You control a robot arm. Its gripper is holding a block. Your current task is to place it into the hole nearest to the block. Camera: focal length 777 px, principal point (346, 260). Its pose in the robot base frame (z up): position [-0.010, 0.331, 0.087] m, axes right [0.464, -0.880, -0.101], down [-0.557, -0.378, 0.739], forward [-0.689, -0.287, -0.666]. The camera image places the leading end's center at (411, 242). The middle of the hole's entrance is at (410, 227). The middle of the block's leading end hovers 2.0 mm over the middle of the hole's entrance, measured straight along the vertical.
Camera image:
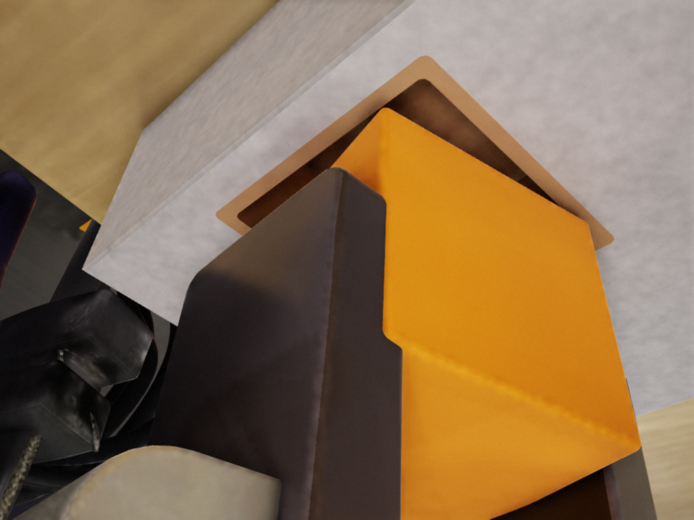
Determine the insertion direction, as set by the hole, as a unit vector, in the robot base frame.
[0.00, 0.00, -1.00]
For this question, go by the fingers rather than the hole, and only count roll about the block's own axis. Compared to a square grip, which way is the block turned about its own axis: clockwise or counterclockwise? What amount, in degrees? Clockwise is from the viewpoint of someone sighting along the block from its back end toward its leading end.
9° counterclockwise
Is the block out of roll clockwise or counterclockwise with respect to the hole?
Counterclockwise
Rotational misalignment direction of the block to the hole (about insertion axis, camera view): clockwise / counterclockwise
counterclockwise
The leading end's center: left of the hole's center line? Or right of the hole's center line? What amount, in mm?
0 mm
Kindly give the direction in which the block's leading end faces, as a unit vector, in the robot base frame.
[-0.03, 0.05, -1.00]
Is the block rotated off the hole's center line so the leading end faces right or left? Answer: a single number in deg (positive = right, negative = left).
-4
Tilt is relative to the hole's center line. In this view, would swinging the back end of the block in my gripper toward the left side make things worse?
No
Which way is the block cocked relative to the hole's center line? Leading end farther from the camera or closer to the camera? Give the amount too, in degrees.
0°
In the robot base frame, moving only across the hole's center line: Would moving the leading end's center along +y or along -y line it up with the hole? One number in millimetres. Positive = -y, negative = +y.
0
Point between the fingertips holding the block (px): (408, 336)
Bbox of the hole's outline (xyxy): [234, 75, 593, 334]
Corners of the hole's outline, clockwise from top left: (234, 216), (423, 75), (593, 238), (401, 334)
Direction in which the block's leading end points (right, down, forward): [0.04, -0.74, 0.67]
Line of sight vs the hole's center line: 45°
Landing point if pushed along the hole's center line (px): (412, 229)
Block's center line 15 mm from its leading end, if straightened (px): (404, 358)
